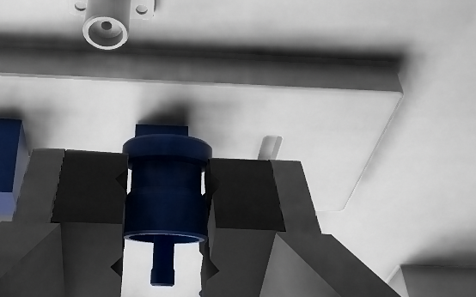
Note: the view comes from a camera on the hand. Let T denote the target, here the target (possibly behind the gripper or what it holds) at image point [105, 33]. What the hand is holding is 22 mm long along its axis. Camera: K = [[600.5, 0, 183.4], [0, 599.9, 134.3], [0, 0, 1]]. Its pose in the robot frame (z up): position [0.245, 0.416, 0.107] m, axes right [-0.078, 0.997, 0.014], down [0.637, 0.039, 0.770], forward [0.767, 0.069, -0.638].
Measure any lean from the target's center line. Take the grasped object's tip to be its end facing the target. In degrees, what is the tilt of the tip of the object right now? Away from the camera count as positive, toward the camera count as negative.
-23°
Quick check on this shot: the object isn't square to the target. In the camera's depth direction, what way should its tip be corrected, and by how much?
Away from the camera, 23°
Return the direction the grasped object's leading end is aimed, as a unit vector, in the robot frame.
[-0.39, 0.01, -0.92]
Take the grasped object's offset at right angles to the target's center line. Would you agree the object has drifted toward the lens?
No
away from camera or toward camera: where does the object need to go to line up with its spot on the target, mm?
toward camera, 3.6 mm
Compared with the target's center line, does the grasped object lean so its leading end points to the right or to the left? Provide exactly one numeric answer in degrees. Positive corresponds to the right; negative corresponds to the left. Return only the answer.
0
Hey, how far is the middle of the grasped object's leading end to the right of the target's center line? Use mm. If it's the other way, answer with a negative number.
11.5
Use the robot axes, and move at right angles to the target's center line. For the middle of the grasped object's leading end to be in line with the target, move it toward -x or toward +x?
-x
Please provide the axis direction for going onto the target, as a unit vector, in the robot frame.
[0.00, 0.00, -1.00]
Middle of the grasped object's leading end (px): [167, 146]
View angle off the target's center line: 41°
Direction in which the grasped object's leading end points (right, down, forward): [0.03, -0.96, 0.29]
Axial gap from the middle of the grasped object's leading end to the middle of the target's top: 22.4 mm
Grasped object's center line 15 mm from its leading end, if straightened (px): [167, 226]
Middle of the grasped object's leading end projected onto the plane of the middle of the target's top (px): [168, 52]
